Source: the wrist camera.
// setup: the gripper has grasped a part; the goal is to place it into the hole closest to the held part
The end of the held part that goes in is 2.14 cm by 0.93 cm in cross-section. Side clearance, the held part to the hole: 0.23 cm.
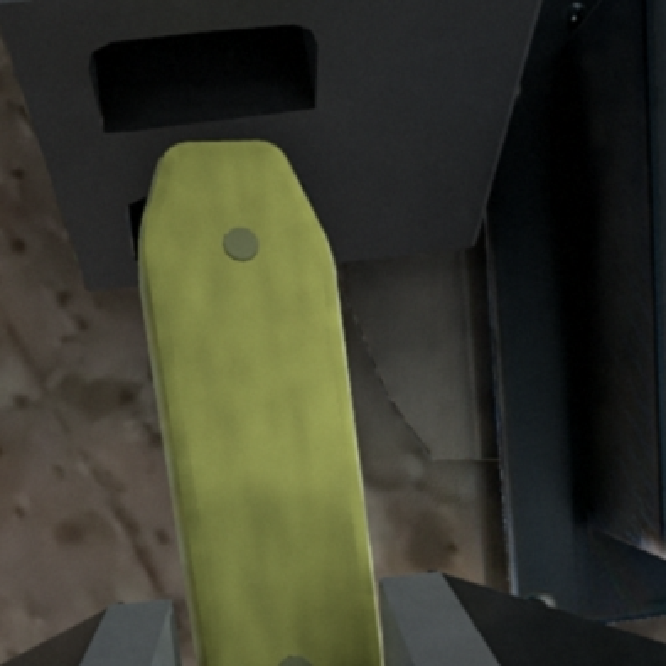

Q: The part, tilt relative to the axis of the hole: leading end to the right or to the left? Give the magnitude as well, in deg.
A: right, 1°
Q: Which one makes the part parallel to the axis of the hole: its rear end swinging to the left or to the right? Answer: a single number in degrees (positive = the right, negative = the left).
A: 1
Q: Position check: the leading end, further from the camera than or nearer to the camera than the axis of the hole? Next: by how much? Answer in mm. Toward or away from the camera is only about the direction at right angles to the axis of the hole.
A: nearer, 0.2 mm
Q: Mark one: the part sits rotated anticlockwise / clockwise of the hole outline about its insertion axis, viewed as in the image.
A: clockwise
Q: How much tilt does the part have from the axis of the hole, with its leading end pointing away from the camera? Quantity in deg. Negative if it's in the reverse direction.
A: -7
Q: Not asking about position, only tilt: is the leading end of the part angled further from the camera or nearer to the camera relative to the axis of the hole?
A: nearer
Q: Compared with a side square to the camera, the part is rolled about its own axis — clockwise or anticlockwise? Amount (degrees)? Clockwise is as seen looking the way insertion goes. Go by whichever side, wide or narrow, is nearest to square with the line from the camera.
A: clockwise, 8°
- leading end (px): (219, 156)
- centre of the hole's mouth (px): (205, 79)
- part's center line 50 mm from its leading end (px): (274, 588)
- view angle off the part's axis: 59°
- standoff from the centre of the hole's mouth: 10.7 mm
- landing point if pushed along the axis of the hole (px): (207, 78)
